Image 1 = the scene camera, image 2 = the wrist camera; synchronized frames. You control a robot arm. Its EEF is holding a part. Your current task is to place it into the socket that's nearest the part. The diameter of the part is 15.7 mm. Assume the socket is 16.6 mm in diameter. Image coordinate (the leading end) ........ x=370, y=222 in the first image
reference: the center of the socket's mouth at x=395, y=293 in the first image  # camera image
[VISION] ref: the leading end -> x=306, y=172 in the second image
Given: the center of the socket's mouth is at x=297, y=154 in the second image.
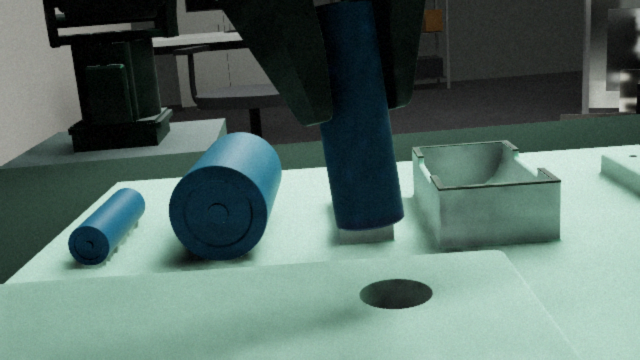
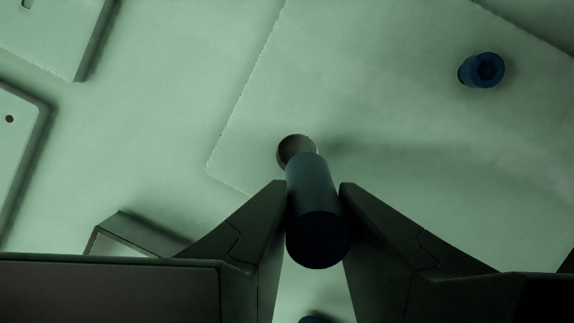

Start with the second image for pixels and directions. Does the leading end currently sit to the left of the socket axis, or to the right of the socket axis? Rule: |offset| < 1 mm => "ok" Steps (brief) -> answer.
Leading end at x=306, y=172, socket at x=297, y=154
Gap along the axis ≈ 17.1 mm
Pushed straight in, it lands at x=305, y=163
Its miss has a component of 8.8 px to the right
Scale that way ≈ 2.49 px/mm
Offset = 8.8 / 2.49 = 3.5 mm
Answer: right
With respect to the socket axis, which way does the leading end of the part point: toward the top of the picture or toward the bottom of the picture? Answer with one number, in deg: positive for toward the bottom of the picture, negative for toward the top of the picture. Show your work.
Leading end at x=306, y=172
30 mm back along its center line: x=312, y=207
If it were straight, that would be at x=309, y=194
The difference has a component of 13.7 px toward the bottom of the picture
At about 3.42 px/mm, that's 13.7 / 3.42 = 4.0 mm
Its back end leans asin(4.0 / 30) = 8° that way, so its leading end points toward the top of the picture
Answer: -8
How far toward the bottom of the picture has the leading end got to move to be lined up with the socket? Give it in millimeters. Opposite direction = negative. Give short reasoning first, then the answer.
Leading end at x=306, y=172, socket at x=297, y=154
Gap along the axis ≈ 17.1 mm
Pushed straight in, it lands at x=305, y=163
Its miss has a component of 8.7 px toward the bottom of the picture
Scale that way ≈ 2.45 px/mm
Offset = 8.7 / 2.45 = 3.6 mm
Answer: -3.6
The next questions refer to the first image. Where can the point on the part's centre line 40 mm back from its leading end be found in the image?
x=342, y=47
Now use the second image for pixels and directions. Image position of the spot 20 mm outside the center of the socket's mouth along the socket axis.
x=296, y=164
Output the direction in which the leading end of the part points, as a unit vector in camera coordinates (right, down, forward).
[-0.01, -0.31, 0.95]
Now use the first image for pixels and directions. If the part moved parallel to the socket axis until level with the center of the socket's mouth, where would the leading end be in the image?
x=374, y=291
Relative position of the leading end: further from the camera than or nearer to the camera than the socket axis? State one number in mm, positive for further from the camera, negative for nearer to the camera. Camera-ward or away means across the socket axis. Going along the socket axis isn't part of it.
+1.2
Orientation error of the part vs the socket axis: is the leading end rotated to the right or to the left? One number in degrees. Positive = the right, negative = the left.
+6
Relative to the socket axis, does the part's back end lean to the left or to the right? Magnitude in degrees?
left, 6 degrees
